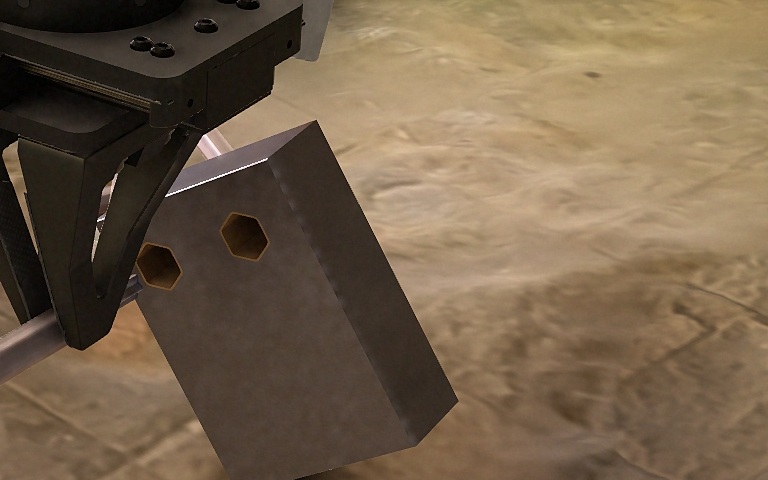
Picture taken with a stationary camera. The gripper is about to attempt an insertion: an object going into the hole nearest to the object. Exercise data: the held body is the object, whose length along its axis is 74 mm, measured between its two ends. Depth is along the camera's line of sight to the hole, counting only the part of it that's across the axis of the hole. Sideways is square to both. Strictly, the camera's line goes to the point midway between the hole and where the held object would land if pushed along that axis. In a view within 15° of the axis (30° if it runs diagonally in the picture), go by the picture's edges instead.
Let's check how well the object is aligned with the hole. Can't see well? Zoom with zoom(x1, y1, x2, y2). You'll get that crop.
zoom(100, 180, 250, 330)
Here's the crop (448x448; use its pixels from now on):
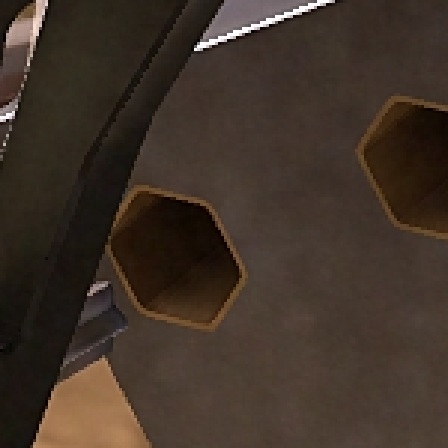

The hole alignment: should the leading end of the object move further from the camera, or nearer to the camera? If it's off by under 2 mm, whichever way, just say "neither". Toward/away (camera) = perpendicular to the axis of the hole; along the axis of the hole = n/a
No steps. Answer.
Further

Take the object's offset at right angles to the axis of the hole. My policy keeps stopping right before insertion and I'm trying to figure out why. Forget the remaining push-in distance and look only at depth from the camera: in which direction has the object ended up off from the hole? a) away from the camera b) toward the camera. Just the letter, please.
b

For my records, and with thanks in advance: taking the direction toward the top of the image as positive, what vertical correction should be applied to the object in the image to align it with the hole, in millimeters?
-0.8 mm

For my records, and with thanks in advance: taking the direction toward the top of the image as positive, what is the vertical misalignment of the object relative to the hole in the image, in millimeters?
+0.8 mm
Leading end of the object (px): (95, 310)
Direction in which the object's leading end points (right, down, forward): [0.50, -0.32, 0.80]
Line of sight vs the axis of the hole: 42°
